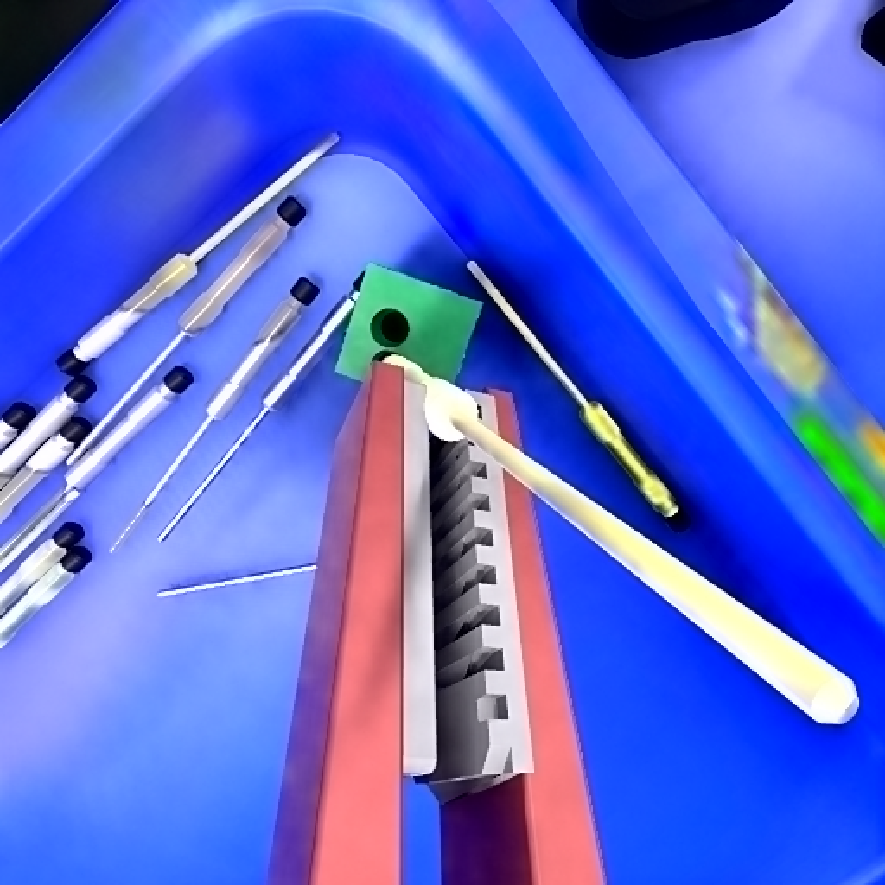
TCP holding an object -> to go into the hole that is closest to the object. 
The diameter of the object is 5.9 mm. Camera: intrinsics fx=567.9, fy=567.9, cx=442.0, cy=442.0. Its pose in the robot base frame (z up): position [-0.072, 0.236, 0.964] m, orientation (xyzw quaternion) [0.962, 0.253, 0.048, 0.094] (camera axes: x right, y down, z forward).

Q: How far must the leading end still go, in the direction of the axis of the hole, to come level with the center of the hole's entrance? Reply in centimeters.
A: Unclear when looking along the axis: roughly 0 to 0.9 cm. A look from the side would help.
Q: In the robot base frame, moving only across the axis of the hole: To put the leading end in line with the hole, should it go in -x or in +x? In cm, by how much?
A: 0.3 cm -x
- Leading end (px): (385, 365)
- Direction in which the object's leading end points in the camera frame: [-0.28, -0.26, 0.92]
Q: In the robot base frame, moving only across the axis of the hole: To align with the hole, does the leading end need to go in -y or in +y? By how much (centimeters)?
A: 0.6 cm +y
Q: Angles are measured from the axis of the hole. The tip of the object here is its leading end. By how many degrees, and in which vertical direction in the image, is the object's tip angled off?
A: 4° up
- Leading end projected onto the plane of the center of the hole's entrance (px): (386, 365)
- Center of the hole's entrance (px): (389, 328)
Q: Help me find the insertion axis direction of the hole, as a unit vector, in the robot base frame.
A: [0.00, 0.00, -1.00]
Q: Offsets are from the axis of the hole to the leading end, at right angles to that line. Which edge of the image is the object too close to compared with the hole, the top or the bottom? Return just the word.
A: bottom
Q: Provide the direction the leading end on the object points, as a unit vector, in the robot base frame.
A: [-0.24, -0.06, -0.97]
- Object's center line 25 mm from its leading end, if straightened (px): (376, 378)
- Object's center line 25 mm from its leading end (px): (418, 390)
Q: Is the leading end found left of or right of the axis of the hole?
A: Left
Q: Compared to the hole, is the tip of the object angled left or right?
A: Left.
